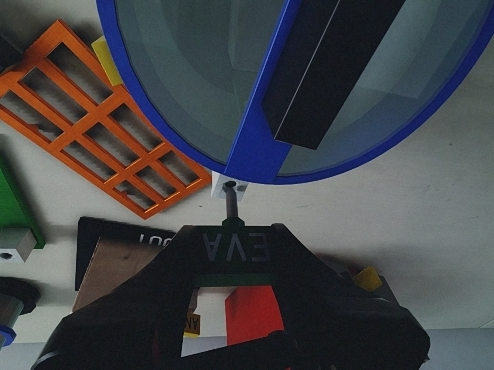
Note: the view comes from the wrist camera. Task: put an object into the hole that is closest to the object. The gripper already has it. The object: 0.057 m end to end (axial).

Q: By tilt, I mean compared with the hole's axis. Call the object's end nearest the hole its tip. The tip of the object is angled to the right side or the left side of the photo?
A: It is angled to the right side.
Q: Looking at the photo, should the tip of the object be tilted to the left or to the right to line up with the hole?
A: To the left.
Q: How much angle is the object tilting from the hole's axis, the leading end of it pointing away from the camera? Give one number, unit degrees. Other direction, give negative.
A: 0
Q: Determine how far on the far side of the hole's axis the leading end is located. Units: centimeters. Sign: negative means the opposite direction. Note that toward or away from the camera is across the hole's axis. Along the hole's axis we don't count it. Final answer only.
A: 0.0
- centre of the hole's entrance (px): (231, 187)
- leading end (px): (230, 188)
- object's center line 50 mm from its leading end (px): (235, 265)
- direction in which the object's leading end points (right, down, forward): [-0.08, -0.64, 0.76]
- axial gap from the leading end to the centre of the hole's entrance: 0.1 cm
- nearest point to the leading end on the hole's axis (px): (231, 187)
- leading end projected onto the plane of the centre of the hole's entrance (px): (230, 187)
